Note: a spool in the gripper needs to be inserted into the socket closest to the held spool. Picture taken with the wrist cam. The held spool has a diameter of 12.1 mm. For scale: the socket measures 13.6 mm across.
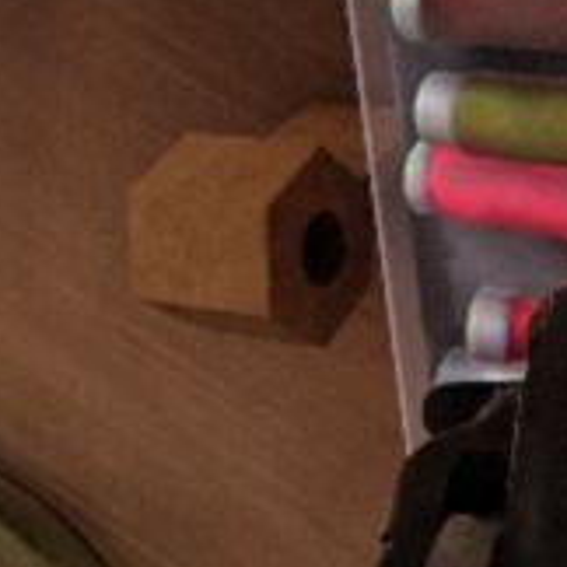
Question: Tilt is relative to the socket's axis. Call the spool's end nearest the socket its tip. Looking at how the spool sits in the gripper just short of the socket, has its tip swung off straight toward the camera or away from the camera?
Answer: Its tip has swung 12° toward the camera.
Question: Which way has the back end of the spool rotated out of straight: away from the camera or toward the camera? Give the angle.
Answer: Away from the camera, 12°
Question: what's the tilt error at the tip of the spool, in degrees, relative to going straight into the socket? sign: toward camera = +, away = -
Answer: +12°
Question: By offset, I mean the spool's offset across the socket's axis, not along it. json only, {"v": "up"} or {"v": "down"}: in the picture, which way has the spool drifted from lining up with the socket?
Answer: {"v": "down"}
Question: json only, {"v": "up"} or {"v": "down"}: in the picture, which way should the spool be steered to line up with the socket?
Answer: {"v": "up"}
